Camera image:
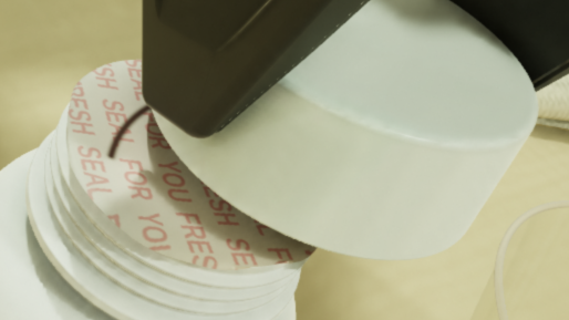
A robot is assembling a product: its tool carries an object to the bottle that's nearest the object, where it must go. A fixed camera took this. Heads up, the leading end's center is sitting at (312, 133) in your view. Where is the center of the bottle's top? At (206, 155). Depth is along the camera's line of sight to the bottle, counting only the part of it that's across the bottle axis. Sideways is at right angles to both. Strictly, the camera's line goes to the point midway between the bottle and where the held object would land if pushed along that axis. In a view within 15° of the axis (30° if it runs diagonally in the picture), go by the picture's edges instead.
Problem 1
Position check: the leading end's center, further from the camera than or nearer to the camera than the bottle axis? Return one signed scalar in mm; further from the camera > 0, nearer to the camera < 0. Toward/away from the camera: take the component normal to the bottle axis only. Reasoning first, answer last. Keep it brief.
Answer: Leading end at (312, 133), bottle at (206, 155)
Gap along the axis ≈ 5.5 mm
Pushed straight on, it lands at (293, 163)
Its miss has a component of 38.6 px further from the camera
Scale that way ≈ 4.59 px/mm
Offset = 38.6 / 4.59 = 8.4 mm
=> 8.4
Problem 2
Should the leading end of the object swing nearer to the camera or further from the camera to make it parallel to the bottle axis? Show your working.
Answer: If it were straight, the object would be seen about 57° from end-on
It's seen about 59° from end-on
Its back end leans 59 - 57 = 2° further from the camera, so its leading end points nearer to the camera
=> further
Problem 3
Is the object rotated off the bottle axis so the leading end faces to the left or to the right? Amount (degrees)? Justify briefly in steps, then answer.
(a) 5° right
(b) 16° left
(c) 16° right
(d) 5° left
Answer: Leading end at (312, 133)
10 mm back along its center line: (343, 71)
If it were straight, that would be at (349, 76)
The difference has a component of 7.1 px to the left
At about 8.23 px/mm, that's 7.1 / 8.23 = 0.9 mm
Its back end leans asin(0.9 / 10) = 5° that way, so its leading end points to the right
=> a
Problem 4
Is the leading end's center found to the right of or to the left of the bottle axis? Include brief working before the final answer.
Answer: Leading end at (312, 133), bottle at (206, 155)
Gap along the axis ≈ 5.5 mm
Pushed straight on, it lands at (293, 163)
Its miss has a component of 78.3 px to the right
Scale that way ≈ 7.8 px/mm
Offset = 78.3 / 7.8 = 10.0 mm
=> right
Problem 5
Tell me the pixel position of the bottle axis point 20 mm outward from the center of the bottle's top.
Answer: (275, 33)
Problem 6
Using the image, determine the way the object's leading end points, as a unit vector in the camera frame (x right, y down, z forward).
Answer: [-0.31, 0.80, 0.52]
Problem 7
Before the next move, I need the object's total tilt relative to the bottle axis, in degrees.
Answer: 5°
